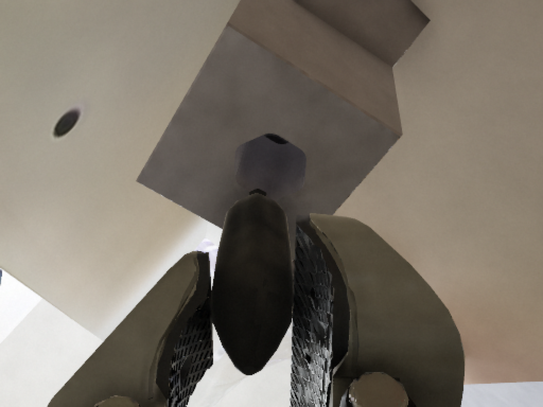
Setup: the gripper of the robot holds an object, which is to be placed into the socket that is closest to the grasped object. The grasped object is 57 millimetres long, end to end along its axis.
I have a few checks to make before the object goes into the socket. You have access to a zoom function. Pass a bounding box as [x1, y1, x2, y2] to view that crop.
[70, 77, 400, 407]
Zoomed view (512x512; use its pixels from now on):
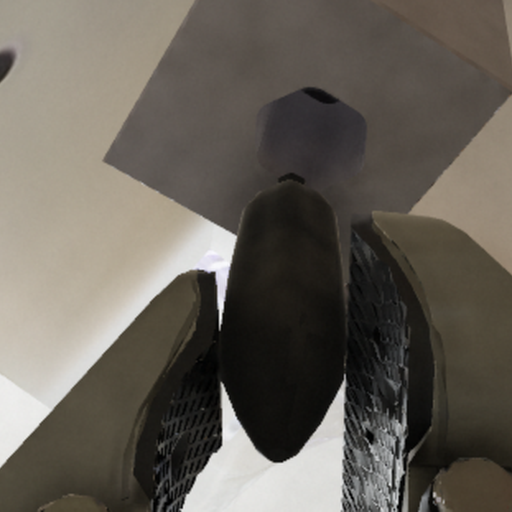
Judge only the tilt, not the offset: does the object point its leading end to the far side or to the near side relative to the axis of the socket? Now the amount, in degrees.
Near side, 3°
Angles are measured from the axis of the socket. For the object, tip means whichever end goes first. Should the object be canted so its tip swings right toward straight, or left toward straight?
Right
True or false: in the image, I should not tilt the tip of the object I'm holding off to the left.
True
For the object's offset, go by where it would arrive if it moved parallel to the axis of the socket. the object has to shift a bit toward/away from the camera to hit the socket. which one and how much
toward, 6.9 mm
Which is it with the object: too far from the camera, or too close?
Too far from the camera, 6.9 mm.
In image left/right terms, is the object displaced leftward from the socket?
Yes
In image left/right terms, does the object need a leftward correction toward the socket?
No
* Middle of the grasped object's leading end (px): (291,185)
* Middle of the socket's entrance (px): (310,141)
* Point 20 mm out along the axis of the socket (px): (296,204)
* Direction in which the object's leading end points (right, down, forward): [0.01, -0.61, 0.79]
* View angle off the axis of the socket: 31°
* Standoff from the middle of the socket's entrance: 4.8 mm
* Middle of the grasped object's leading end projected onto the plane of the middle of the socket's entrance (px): (294,171)
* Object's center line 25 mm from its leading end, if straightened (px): (269,273)
